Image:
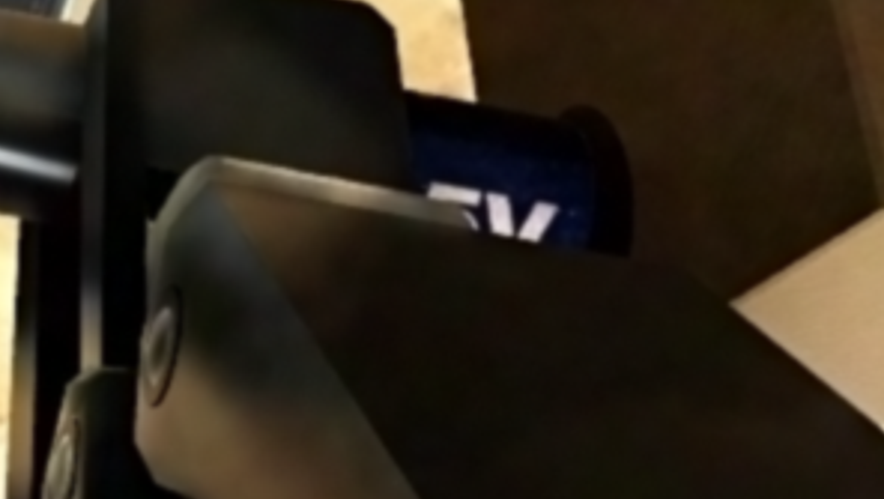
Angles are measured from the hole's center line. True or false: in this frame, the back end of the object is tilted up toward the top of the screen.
True

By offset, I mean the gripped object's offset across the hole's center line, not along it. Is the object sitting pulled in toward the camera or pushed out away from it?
Pulled in toward the camera, 5.3 mm.

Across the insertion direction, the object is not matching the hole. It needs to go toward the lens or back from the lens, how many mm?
Back from the lens, 5.3 mm.

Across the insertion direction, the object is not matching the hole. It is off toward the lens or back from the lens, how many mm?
Toward the lens, 5.3 mm.

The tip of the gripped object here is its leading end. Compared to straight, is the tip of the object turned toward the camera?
Yes

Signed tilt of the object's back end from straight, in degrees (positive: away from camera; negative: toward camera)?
+6°

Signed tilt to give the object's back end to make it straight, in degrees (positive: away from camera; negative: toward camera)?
-6°
